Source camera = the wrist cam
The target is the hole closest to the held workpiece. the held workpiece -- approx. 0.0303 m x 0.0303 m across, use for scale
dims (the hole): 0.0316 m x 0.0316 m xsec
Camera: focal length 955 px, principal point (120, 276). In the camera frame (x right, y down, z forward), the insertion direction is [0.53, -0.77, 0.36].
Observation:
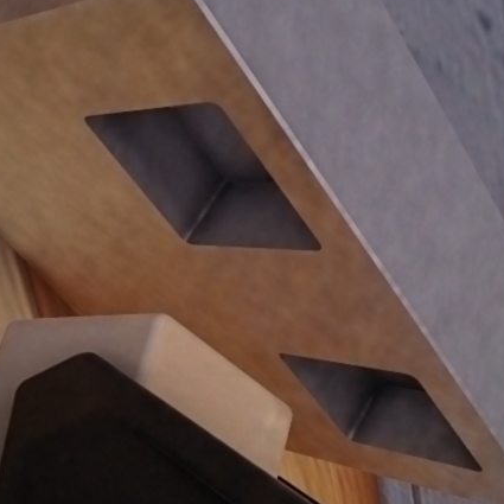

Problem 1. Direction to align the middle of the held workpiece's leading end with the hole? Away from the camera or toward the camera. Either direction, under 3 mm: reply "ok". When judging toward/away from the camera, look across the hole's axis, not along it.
Away

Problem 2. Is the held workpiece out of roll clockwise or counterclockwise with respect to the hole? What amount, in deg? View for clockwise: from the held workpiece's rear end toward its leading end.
Clockwise, 2°

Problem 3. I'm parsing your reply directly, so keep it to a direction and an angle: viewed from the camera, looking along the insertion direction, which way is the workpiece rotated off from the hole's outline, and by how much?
clockwise 2°

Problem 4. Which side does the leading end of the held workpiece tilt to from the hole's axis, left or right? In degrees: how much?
Left, 15°
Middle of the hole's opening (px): (199, 182)
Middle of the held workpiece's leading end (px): (151, 362)
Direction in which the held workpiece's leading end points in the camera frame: [0.30, -0.87, 0.38]
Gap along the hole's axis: 31.3 mm
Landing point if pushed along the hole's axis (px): (258, 195)
